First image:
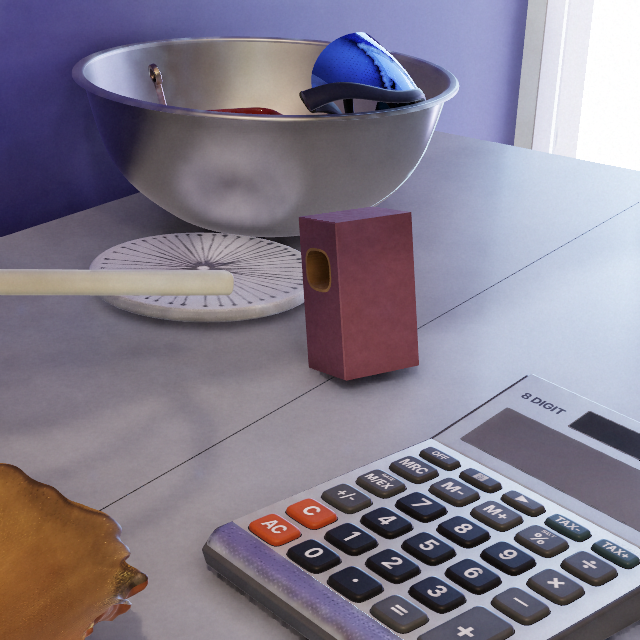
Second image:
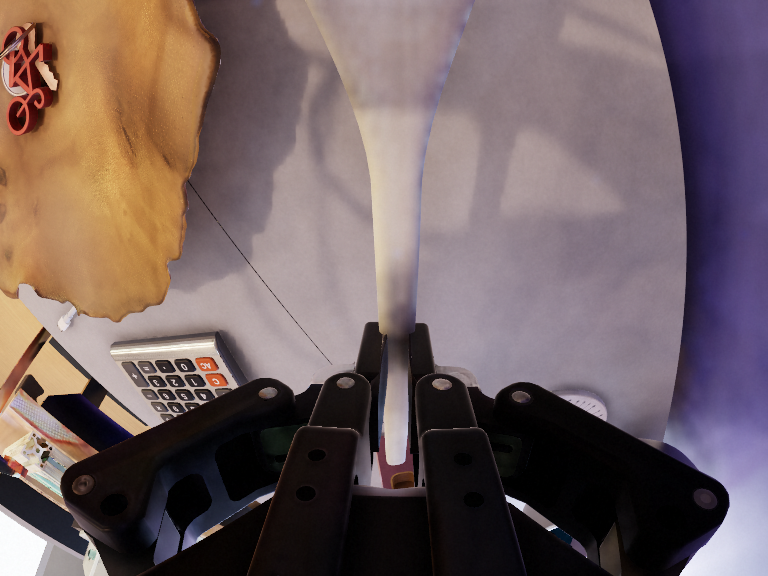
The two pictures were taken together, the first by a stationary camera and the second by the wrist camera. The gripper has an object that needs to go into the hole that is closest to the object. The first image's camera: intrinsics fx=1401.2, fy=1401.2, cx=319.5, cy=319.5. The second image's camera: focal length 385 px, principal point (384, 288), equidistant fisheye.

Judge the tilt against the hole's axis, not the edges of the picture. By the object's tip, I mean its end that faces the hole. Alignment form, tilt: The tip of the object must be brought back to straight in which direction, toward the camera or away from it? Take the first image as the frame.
The tip must be brought back 2.0° toward the camera.
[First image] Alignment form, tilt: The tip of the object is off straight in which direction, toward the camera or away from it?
The tip is off straight by 2.0° away from the camera.
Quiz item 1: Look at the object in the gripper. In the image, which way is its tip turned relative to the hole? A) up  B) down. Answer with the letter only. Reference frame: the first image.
B
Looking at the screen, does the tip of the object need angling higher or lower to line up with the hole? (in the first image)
Higher
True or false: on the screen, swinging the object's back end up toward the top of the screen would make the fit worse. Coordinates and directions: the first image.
True
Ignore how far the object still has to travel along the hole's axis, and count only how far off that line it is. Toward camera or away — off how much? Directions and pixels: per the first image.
6.5 mm toward the camera.
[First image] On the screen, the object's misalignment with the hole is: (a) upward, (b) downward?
(a) upward
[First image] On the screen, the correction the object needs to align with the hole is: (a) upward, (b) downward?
(b) downward
